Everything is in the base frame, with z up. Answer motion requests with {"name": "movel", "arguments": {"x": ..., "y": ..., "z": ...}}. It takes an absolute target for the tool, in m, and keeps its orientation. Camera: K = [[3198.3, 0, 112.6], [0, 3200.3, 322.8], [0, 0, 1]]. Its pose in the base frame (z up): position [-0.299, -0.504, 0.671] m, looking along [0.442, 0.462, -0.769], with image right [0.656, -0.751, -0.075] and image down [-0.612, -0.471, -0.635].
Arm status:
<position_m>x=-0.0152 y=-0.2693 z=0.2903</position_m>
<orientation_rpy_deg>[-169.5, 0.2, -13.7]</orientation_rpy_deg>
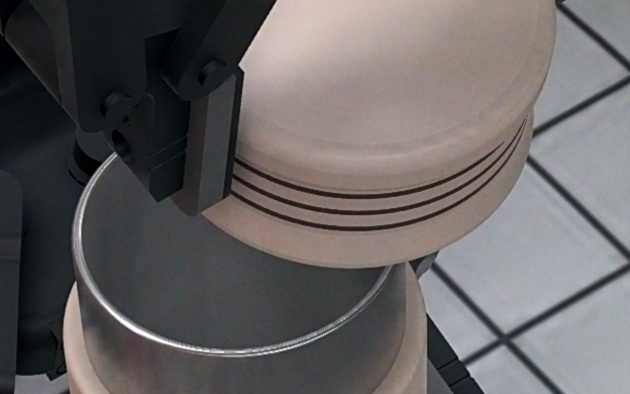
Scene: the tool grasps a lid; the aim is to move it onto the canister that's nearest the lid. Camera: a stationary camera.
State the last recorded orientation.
[-169.5, 0.2, -13.7]
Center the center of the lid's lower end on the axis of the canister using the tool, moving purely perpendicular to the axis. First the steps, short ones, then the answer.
Now at x=-0.0152 y=-0.2693 z=0.2903
Move by x=-0.0198 y=0.0068 z=0.0000
x: -0.0152 - 0.0198 = -0.0350
y: -0.2693 + 0.0068 = -0.2625
z: 0.2903 + 0.0000 = 0.2903
So: {"name": "movel", "arguments": {"x": -0.0350, "y": -0.2625, "z": 0.2903}}
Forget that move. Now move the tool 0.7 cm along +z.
{"name": "movel", "arguments": {"x": -0.0152, "y": -0.2693, "z": 0.2973}}
